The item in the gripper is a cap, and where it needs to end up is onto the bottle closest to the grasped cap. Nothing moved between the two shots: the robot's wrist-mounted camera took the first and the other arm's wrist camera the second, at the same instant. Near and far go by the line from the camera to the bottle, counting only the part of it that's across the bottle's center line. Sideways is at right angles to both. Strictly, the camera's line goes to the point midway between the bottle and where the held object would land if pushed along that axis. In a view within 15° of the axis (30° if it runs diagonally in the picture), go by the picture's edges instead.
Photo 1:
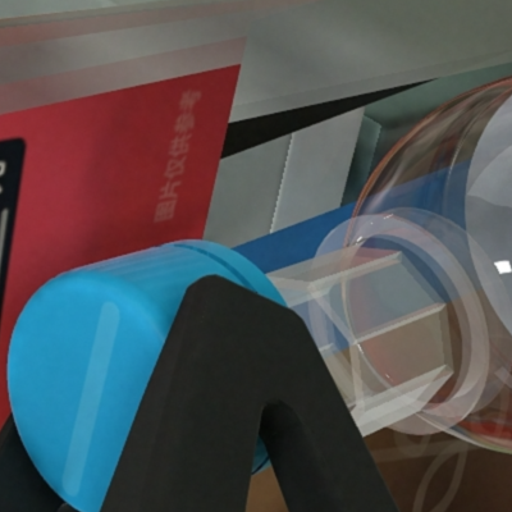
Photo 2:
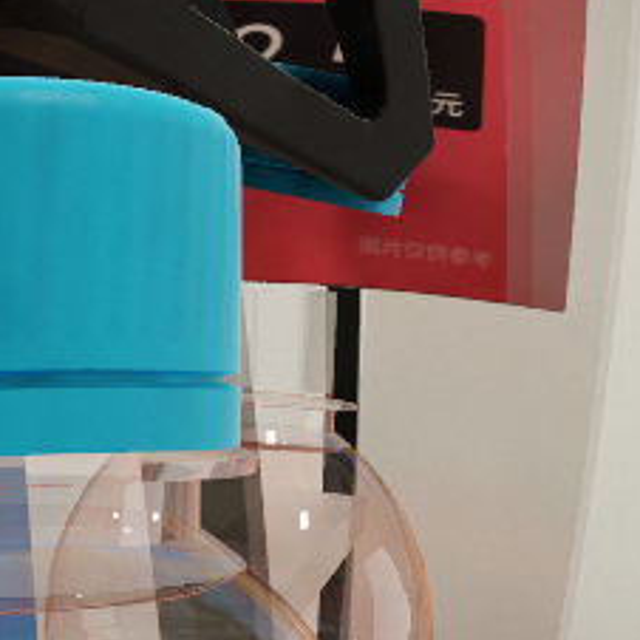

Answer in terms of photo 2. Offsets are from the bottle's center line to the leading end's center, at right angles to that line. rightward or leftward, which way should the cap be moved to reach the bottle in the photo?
leftward

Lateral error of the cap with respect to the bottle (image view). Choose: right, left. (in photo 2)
Right

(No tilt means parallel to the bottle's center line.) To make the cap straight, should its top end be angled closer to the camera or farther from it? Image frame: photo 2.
It should be angled farther from the camera.

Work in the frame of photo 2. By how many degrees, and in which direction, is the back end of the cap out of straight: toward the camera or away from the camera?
10°, toward the camera

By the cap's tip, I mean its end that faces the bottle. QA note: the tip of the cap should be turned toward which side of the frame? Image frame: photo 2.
Right

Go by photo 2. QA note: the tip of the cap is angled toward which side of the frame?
Left

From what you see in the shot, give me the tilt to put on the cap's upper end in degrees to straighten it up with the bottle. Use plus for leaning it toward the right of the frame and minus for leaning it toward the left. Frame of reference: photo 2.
-8°
